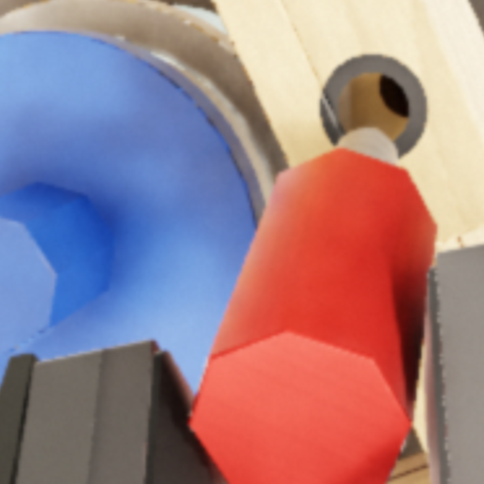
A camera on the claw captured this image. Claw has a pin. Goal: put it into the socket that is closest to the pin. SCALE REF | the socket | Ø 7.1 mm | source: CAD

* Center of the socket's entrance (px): (373, 109)
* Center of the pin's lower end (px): (370, 140)
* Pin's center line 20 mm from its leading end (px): (345, 238)
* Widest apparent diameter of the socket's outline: 74 px
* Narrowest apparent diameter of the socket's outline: 70 px
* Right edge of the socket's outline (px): (409, 110)
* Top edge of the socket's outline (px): (373, 72)
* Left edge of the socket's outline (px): (337, 108)
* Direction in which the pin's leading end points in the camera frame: [0.13, -0.49, 0.86]
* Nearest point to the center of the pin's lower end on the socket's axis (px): (367, 113)
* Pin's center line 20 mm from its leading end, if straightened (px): (318, 178)
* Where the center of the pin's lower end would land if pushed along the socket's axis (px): (376, 136)
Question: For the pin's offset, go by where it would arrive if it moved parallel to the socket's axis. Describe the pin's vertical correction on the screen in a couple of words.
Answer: Move it up
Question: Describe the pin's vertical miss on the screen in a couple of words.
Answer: Too far down
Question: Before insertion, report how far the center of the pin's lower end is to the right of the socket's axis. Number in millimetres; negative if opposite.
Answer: 0.4
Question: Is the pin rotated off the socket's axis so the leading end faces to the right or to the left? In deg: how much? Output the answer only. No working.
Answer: 6° left
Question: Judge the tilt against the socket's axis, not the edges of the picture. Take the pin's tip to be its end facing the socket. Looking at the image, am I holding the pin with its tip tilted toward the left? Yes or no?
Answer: Yes
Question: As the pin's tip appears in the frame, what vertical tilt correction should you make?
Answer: Tip tilted down
